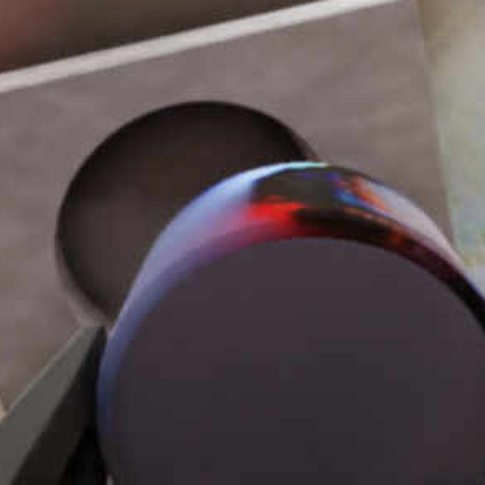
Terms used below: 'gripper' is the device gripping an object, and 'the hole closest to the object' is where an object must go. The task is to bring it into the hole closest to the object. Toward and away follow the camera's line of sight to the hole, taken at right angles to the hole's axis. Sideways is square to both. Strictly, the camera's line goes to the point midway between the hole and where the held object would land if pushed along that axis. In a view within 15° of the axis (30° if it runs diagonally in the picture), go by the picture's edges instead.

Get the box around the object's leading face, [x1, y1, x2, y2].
[134, 162, 465, 469]
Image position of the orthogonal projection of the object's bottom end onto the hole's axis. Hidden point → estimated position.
[231, 297]
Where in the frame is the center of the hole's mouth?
[205, 243]
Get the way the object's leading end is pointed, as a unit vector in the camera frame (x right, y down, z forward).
[-0.04, -0.23, 0.97]
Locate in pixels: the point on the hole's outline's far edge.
[270, 353]
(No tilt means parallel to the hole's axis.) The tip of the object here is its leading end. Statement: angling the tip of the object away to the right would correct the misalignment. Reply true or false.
false
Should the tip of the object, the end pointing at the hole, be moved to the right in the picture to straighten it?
No
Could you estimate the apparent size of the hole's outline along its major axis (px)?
291
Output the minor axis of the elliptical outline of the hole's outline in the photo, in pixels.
269
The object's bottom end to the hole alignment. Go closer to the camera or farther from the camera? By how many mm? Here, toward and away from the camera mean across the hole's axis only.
12.3 mm closer
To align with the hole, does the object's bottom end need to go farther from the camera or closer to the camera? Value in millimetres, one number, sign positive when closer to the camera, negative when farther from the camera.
+12.3
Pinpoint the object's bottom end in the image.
[300, 323]
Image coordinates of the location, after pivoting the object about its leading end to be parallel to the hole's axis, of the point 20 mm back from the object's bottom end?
[332, 372]
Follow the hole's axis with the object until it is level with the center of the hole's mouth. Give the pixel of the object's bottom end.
[263, 267]
